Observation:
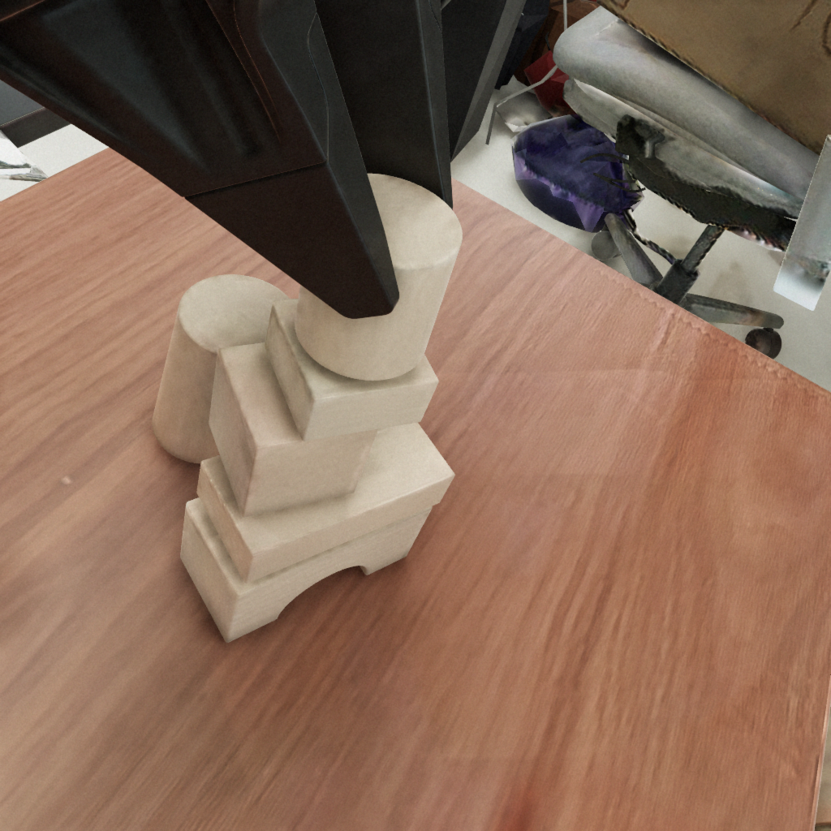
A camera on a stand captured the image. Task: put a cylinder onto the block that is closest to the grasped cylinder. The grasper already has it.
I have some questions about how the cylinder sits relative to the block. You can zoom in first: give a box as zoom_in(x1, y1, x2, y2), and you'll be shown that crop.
zoom_in(190, 200, 490, 500)
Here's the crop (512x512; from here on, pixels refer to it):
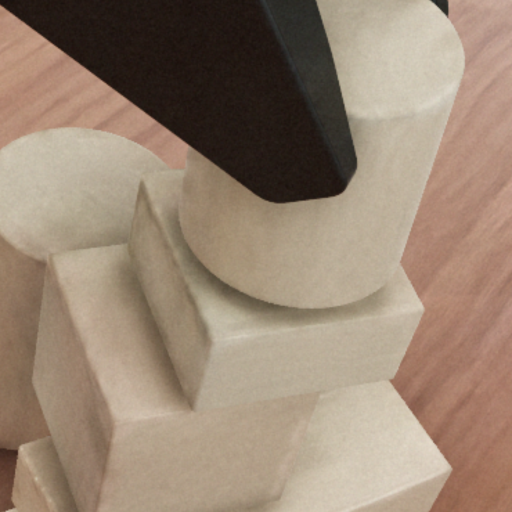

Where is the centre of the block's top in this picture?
[283, 239]

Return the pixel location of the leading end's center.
[292, 226]

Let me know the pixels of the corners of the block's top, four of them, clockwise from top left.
[139, 169], [343, 152], [428, 309], [211, 340]

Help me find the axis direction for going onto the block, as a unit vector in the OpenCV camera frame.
[-0.27, 0.62, 0.73]

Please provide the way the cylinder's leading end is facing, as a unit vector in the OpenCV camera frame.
[-0.23, 0.64, 0.73]

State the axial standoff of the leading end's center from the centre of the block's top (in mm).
2.4

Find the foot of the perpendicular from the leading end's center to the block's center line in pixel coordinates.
[287, 226]

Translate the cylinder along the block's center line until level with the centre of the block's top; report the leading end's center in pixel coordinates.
[287, 239]

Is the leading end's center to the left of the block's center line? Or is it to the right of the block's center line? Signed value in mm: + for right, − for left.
+0.6

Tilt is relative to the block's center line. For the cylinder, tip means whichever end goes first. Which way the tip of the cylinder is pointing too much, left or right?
It points too much to the right.

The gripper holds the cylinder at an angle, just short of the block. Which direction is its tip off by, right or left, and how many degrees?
Right, 2.5 degrees
